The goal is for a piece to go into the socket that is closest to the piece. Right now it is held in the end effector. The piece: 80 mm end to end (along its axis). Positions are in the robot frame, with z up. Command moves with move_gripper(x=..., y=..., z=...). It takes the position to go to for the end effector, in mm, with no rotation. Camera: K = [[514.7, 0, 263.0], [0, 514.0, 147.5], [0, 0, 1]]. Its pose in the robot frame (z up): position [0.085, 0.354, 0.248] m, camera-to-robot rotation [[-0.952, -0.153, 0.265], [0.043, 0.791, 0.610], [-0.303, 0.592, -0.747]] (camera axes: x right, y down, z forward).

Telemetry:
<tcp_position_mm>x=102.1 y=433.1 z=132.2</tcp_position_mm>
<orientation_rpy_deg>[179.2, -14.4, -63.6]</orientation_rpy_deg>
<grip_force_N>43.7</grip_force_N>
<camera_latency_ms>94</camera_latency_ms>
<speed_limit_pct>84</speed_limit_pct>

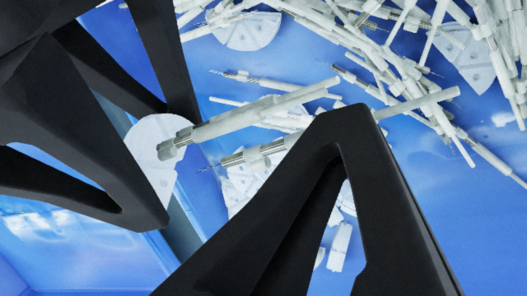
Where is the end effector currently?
x=102.1 y=433.1 z=132.2
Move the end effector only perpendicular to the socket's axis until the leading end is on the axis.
move_gripper(x=101.6, y=434.0, z=131.0)
